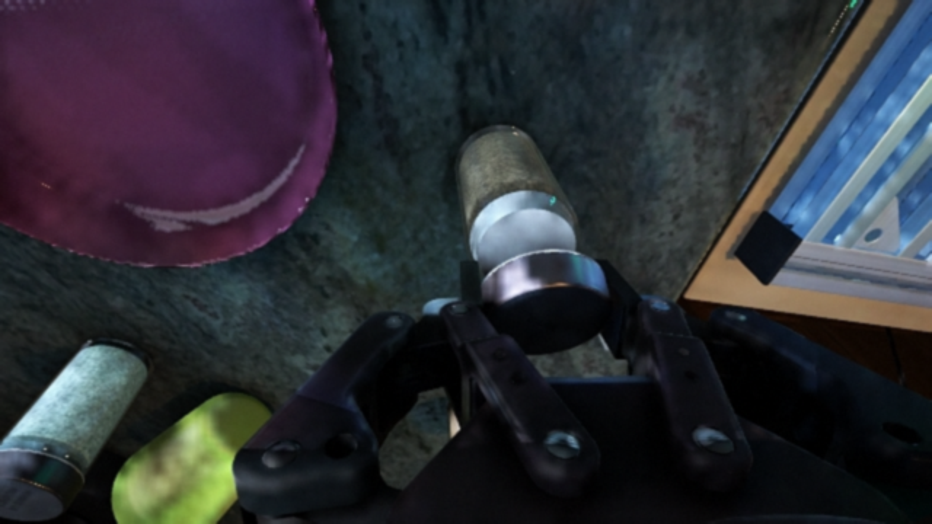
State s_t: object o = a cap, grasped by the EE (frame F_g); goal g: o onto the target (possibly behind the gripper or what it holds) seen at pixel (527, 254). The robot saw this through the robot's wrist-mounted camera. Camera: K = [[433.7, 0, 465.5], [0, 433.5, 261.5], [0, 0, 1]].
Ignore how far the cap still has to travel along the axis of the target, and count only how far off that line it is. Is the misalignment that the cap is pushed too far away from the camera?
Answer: Yes

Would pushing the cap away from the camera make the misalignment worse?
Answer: Yes

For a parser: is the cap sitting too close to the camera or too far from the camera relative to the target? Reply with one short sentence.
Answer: It is too far from the camera.

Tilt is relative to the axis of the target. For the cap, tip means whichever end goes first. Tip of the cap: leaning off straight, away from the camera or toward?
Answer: Toward

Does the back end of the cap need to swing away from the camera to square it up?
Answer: No

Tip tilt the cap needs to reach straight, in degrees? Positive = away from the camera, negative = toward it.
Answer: +13°

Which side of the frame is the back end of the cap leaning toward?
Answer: Left

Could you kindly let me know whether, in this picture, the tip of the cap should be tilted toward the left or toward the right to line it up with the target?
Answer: The tip should be tilted toward the left.
